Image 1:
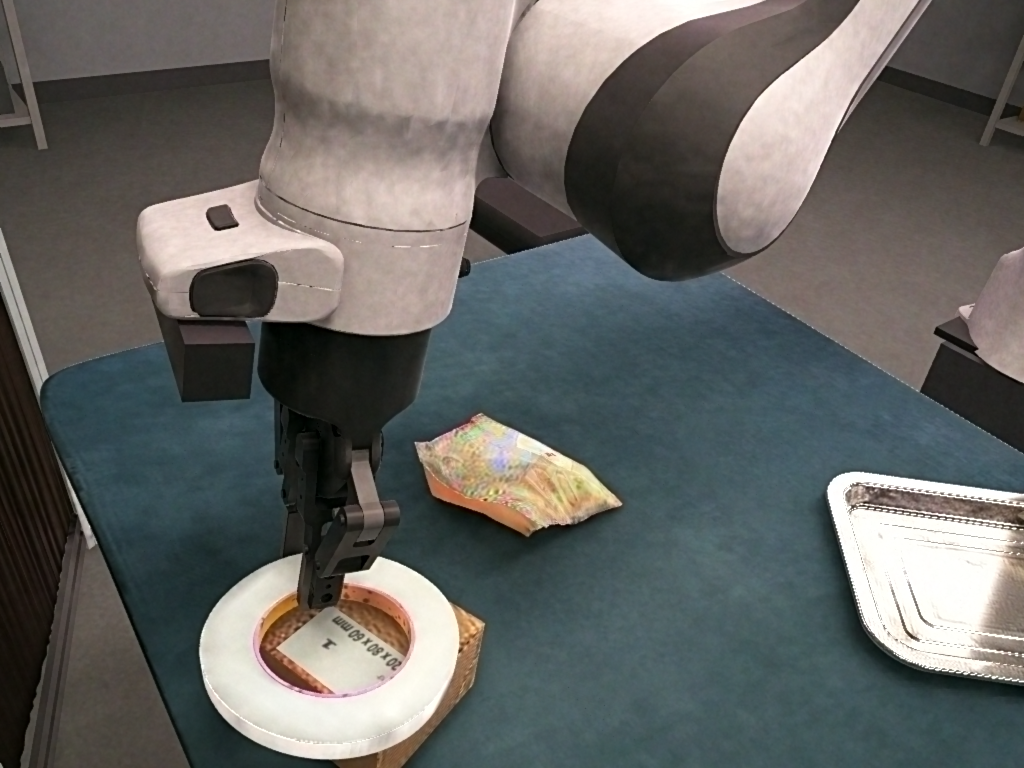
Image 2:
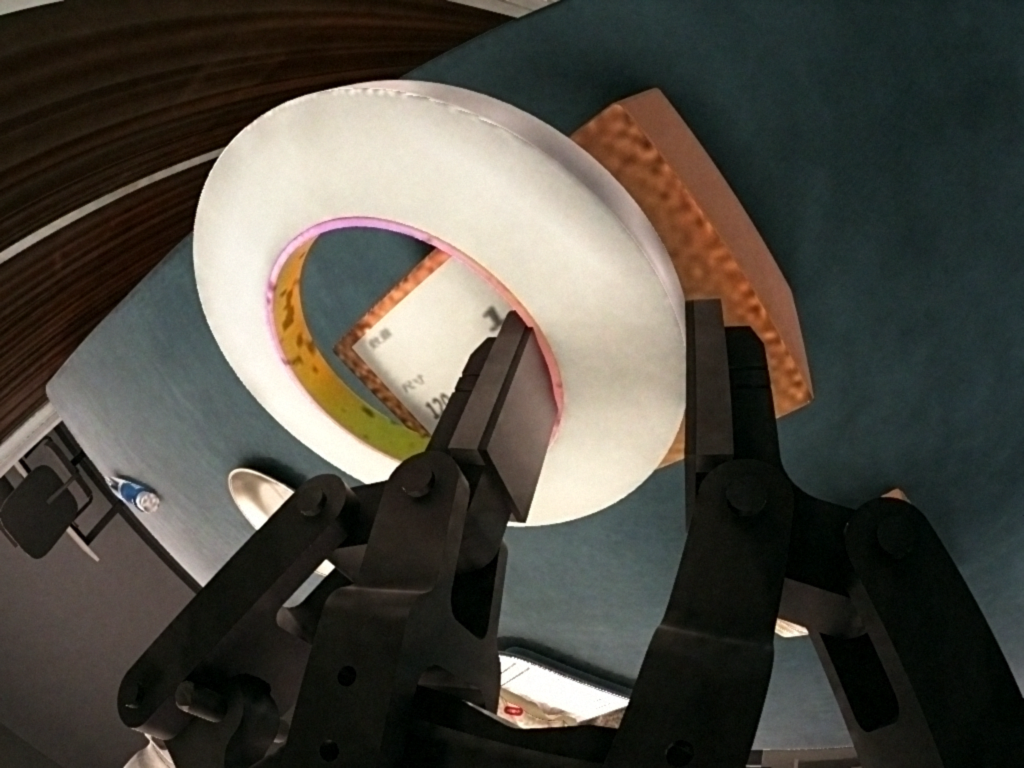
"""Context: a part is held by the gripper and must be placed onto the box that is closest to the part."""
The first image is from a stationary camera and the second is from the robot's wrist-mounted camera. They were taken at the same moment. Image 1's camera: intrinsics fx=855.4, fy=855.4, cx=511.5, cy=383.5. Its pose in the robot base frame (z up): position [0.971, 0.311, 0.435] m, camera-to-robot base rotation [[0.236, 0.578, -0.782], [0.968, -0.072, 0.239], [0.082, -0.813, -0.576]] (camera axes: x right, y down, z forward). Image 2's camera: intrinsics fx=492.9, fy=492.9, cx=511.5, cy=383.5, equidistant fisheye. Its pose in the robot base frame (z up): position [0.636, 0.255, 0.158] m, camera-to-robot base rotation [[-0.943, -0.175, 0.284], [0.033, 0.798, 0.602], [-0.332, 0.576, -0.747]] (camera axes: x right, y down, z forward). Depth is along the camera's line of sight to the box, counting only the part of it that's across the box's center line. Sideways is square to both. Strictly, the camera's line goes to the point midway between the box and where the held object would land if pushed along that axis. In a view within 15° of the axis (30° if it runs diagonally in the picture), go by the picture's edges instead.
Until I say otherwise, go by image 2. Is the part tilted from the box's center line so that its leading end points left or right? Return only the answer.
Left

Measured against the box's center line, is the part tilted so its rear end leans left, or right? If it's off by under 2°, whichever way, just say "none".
Right
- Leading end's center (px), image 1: (336, 649)
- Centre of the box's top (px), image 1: (354, 621)
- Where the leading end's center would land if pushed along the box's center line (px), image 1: (336, 664)
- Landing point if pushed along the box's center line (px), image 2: (448, 322)
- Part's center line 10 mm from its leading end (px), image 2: (411, 374)
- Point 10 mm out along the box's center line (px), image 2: (531, 397)
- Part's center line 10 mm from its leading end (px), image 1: (337, 635)
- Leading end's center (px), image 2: (427, 346)
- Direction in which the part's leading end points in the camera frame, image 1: [-0.19, 0.85, 0.49]

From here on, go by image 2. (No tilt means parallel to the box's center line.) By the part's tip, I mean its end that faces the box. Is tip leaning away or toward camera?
toward

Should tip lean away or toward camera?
away
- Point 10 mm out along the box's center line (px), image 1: (353, 608)
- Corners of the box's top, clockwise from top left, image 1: (218, 619), (334, 528), (486, 622), (379, 738)
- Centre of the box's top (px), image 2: (543, 374)
